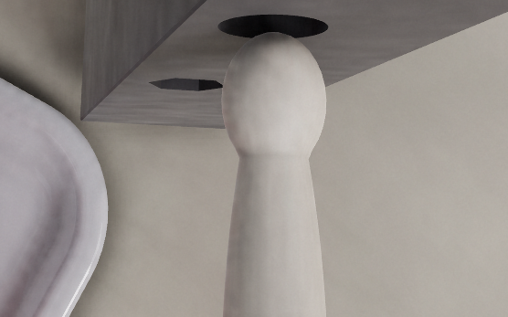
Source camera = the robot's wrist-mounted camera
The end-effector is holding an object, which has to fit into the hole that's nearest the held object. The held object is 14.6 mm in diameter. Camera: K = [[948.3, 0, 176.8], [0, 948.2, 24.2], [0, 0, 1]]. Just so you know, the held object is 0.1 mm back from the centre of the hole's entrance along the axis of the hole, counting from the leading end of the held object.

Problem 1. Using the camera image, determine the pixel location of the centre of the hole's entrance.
[272, 27]
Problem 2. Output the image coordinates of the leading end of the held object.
[273, 33]
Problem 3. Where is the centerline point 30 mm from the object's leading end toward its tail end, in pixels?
[274, 248]
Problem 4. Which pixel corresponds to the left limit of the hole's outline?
[217, 27]
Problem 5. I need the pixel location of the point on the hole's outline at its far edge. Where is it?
[272, 39]
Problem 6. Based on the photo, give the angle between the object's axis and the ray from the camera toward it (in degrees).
77°
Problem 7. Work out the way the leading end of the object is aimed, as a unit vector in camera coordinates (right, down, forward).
[0.02, -0.97, 0.23]
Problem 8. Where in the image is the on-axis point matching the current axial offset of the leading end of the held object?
[272, 28]
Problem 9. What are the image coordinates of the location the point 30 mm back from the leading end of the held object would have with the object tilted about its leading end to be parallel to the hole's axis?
[272, 248]
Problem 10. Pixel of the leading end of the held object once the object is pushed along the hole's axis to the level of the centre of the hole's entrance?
[273, 32]
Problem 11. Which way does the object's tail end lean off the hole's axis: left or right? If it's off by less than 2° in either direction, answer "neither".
neither
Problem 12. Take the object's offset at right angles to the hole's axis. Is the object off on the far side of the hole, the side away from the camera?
Yes
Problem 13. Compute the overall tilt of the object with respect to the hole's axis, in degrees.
1°
